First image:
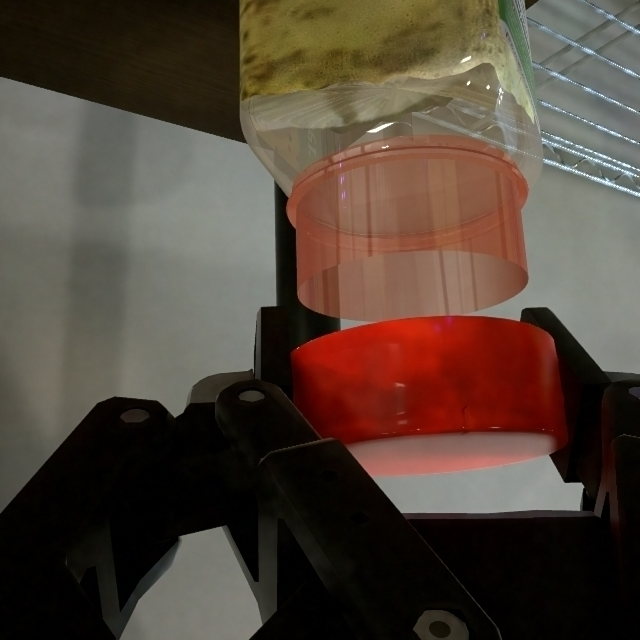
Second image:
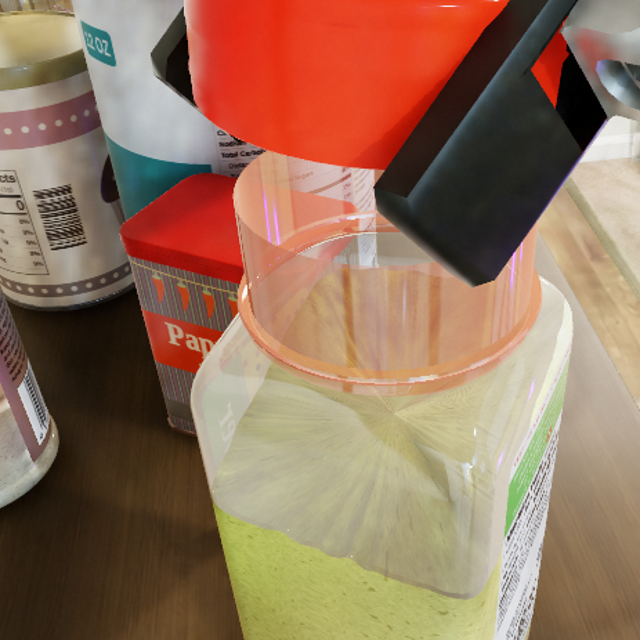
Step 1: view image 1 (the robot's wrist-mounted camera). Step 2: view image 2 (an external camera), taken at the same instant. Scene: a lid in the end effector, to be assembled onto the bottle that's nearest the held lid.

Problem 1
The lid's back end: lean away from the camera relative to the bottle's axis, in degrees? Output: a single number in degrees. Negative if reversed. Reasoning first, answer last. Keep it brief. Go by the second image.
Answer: Leading end at (385, 91)
10 mm back along its center line: (388, 20)
If it were straight, that would be at (383, 20)
The difference has a component of 0.6 px away from the camera
At about 2.27 px/mm, that's 0.6 / 2.27 = 0.3 mm
Its back end leans asin(0.3 / 10) = 2° that way, so its leading end points toward the camera
Answer: 2
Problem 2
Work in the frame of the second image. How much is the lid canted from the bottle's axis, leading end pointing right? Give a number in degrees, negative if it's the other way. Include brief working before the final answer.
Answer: Leading end at (385, 91)
10 mm back along its center line: (388, 20)
If it were straight, that would be at (383, 20)
The difference has a component of 4.5 px right
At about 7.16 px/mm, that's 4.5 / 7.16 = 0.6 mm
Its back end leans asin(0.6 / 10) = 3° that way, so its leading end points left
Answer: -3
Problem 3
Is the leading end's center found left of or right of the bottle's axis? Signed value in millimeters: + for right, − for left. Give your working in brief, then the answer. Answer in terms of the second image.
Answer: Leading end at (385, 91), bottle at (390, 281)
Gap along the axis ≈ 33.3 mm
Pushed straight on, it lands at (390, 281)
Its miss has a component of 0.2 px right
Scale that way ≈ 5.82 px/mm
Offset = 0.2 / 5.82 = 0.0 mm
Answer: 0.0
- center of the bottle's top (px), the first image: (405, 211)
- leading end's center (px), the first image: (415, 360)
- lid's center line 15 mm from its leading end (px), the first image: (422, 432)
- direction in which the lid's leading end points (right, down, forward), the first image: [-0.05, -0.94, 0.33]
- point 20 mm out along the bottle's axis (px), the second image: (387, 174)
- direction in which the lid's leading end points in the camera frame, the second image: [-0.06, 0.79, 0.61]
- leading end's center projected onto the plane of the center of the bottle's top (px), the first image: (405, 211)
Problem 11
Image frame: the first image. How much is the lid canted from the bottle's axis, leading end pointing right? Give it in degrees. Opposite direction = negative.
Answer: -2
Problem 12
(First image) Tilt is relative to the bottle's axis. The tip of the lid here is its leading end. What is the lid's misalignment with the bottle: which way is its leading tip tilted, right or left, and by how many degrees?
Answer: Left, 2 degrees
